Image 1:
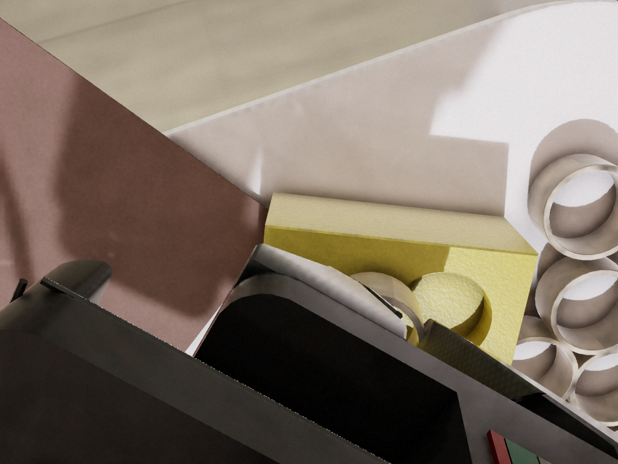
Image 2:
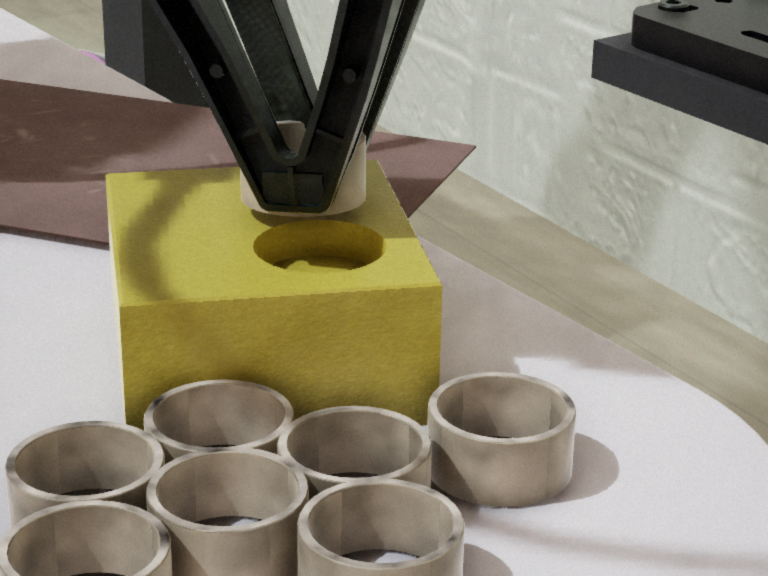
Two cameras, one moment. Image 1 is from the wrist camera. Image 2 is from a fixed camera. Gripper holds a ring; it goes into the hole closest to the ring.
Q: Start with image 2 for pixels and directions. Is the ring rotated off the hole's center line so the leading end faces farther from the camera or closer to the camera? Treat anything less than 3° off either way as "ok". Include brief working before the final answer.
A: If it were straight, the ring would be seen about 68° from end-on
It's seen about 73° from end-on
Its back end leans 73 - 68 = 5° farther from the camera, so its leading end points closer to the camera
So: Closer
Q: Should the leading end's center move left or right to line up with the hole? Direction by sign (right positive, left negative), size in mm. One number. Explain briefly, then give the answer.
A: Leading end at (303, 197), hole at (319, 245)
Gap along the axis ≈ 2.9 mm
Pushed straight in, it lands at (303, 210)
Its miss has a component of 16.3 px left
Scale that way ≈ 4.98 px/mm
Offset = 16.3 / 4.98 = 3.3 mm
So: 3.3
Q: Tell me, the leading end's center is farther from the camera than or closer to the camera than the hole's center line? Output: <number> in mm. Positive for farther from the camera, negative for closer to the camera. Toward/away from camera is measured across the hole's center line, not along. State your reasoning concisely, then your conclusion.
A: Image 2: leading end at (303, 197), hole at (319, 245)
Image 1: leading end at (369, 319), hole at (440, 319)
Let g be the gap along the axis, d the offset away from image 2's camera, and s the offset to the right in image 2
s ≈ -3.3 mm
In image 2 it looks 9.8 mm out along the axis: 0.92 g + 0.4 d = 9.8
In image 1 it looks -16.1 mm across the axis (right is positive): -0.79 d + 0.62 s = -16.1
Solving: g = 2.9 mm, d = 17.8 mm
So: 17.8
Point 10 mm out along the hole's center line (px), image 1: (448, 338)
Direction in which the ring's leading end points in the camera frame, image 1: [0.08, -0.31, 0.95]
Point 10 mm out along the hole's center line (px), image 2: (319, 197)
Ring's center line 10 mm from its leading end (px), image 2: (303, 150)
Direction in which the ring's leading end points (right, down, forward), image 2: [-0.01, 0.94, 0.35]
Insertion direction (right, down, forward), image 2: [-0.01, 0.91, 0.42]
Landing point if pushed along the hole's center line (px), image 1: (368, 314)
